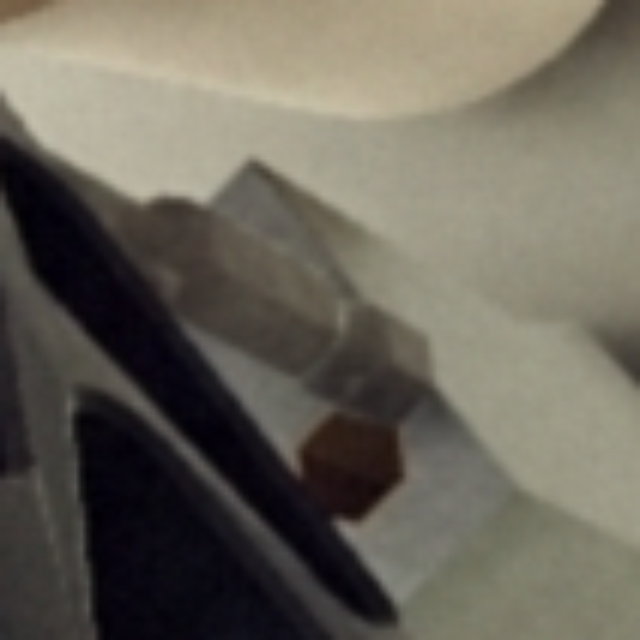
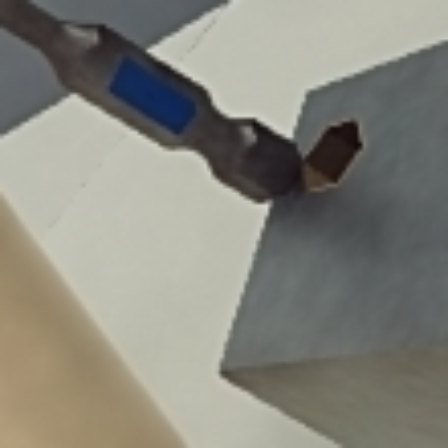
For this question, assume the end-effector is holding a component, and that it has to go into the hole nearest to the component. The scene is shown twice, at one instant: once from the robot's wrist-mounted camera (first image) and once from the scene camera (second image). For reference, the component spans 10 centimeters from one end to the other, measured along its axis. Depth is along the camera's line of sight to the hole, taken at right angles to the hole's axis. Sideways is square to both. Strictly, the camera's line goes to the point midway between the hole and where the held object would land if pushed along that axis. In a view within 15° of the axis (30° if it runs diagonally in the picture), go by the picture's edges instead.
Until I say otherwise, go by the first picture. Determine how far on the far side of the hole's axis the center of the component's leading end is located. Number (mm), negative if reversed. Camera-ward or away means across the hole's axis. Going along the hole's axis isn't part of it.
-0.5
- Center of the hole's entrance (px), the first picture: [349, 462]
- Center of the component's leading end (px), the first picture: [394, 379]
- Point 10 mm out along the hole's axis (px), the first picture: [262, 420]
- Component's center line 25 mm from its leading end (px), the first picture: [164, 253]
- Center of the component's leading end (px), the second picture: [283, 178]
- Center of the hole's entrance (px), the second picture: [331, 155]
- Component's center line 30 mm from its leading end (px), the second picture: [38, 28]
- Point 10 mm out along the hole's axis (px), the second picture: [250, 104]
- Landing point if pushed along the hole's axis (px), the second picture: [287, 181]
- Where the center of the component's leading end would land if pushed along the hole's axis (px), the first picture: [398, 381]
